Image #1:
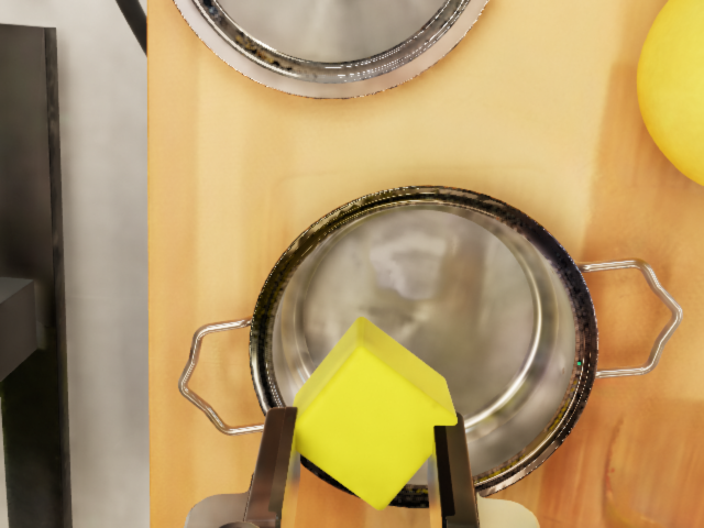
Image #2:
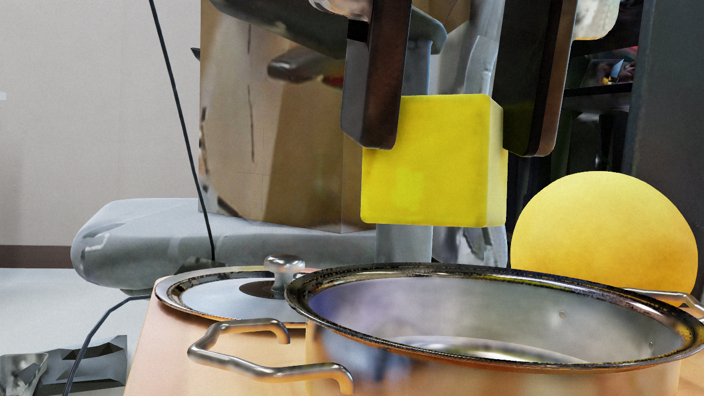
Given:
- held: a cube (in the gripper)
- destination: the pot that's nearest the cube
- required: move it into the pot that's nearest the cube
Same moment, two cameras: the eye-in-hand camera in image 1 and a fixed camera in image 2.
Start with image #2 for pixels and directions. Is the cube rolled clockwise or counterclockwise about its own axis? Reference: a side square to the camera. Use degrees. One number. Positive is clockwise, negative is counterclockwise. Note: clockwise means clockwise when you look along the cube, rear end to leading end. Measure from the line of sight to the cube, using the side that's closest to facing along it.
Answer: 14

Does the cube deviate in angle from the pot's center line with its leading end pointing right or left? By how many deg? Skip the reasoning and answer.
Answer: right, 2°

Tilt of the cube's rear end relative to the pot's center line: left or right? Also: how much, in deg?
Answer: left, 2°

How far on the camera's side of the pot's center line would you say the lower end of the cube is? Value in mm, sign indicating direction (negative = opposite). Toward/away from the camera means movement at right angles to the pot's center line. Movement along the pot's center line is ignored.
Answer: 7.1

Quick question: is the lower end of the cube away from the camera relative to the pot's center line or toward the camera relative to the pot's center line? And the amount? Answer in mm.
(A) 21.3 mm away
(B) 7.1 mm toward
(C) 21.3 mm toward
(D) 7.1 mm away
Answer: B

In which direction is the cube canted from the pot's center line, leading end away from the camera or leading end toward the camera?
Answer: toward

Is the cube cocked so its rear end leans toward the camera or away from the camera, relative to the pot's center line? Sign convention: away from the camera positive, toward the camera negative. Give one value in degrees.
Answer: 5
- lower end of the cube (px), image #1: x=370, y=387
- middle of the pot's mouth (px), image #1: x=422, y=358
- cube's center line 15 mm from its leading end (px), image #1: x=370, y=409
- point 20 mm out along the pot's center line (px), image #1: x=428, y=389
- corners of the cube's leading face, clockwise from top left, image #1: x=360, y=312, x=447, y=379, x=379, y=460, x=293, y=396
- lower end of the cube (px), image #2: x=436, y=224
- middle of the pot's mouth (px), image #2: x=486, y=299
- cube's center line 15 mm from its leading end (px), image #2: x=438, y=162
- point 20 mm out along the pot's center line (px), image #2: x=492, y=220
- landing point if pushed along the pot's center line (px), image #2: x=430, y=300
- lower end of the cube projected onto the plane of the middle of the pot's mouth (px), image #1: x=370, y=359
